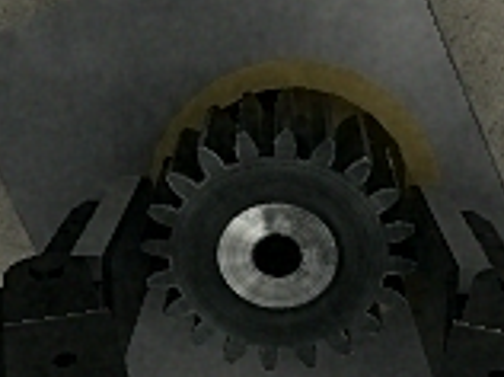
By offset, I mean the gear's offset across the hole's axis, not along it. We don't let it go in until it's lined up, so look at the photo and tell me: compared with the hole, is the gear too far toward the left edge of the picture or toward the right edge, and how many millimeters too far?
Toward the left edge, 3.1 mm

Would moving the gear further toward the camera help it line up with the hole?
No

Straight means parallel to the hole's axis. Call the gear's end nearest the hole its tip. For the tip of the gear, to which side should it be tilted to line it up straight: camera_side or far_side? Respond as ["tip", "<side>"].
["tip", "far_side"]

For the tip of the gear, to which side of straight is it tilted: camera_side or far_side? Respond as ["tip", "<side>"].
["tip", "camera_side"]

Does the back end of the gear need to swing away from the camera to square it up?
No
